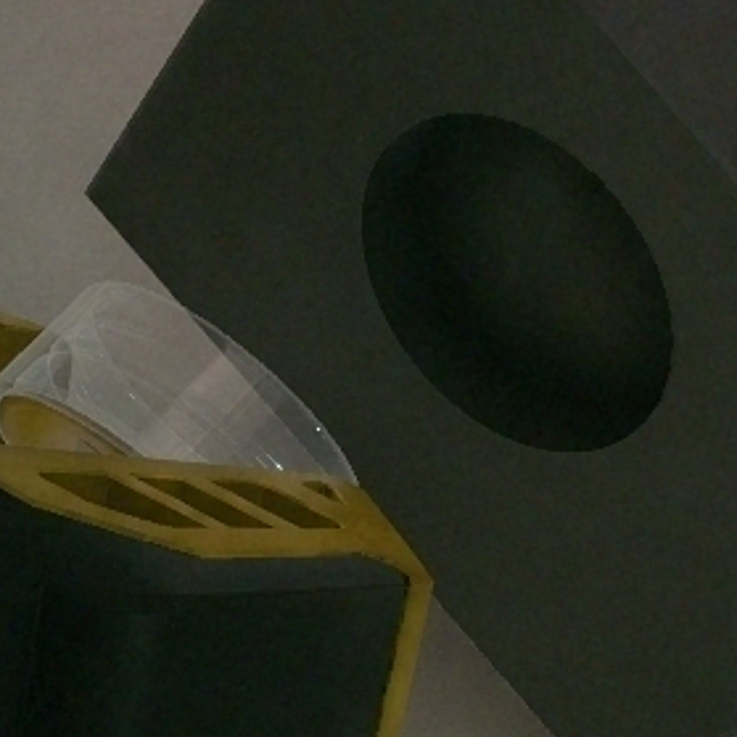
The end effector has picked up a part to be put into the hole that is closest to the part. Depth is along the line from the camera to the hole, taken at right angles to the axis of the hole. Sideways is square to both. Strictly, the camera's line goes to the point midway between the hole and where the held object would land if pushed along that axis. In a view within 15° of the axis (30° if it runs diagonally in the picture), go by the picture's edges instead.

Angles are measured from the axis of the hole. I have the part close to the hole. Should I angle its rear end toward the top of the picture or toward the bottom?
Top
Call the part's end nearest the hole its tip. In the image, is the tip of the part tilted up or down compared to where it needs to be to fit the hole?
up
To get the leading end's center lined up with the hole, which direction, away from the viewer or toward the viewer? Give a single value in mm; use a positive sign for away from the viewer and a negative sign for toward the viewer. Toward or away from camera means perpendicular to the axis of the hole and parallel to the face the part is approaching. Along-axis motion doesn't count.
-31.2
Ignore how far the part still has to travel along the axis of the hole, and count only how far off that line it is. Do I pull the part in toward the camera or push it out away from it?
Pull it in toward the camera, 31.2 mm.
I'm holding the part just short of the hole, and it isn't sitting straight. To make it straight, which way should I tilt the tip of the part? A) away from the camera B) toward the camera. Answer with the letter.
A
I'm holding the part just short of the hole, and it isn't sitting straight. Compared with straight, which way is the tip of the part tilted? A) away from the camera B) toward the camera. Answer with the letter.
B
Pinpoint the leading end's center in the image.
(222, 409)
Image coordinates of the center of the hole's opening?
(509, 289)
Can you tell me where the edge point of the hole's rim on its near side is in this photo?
(624, 208)
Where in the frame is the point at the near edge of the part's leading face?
(278, 376)
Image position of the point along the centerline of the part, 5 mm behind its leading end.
(191, 443)
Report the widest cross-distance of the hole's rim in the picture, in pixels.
378
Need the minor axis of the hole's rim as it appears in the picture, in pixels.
259
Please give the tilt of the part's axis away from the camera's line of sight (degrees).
72
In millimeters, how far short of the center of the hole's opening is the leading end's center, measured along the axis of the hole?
16.0 mm
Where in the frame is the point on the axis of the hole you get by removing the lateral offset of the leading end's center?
(414, 362)
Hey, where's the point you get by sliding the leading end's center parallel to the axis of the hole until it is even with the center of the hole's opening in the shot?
(319, 341)
